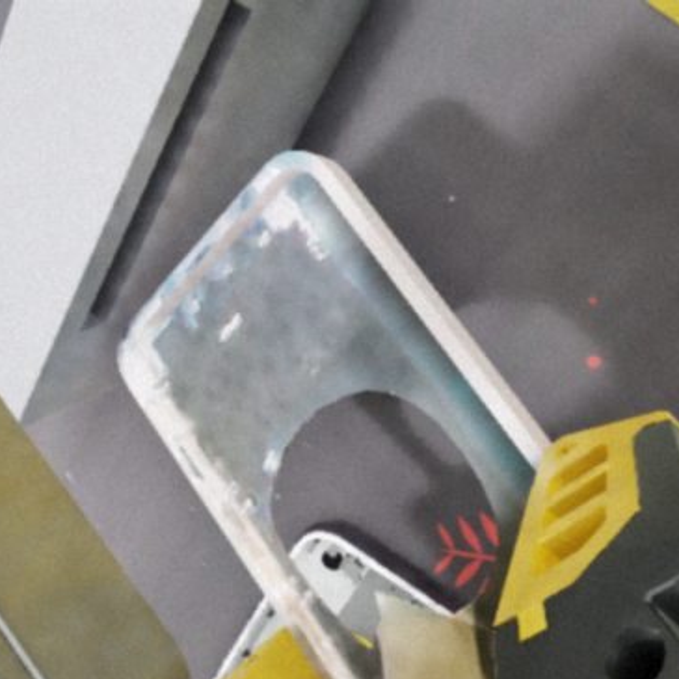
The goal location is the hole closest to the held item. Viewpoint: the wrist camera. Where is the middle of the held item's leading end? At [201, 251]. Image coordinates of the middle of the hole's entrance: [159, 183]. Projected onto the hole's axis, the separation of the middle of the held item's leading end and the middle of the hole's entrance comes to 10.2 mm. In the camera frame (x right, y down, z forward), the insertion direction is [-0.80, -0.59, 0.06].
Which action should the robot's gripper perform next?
Tilt the held item's rear end 17.2 degrees toward the top of the picture and 4.7 degrees away from the viewer, pivoting on its leading end. Move the held item 6.8 mm toward the top of the picture and 16.1 mm toward the viewer. Then guide it straight in.
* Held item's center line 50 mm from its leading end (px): [319, 419]
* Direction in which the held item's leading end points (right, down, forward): [-0.58, -0.80, 0.14]
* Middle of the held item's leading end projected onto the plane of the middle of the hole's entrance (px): [168, 227]
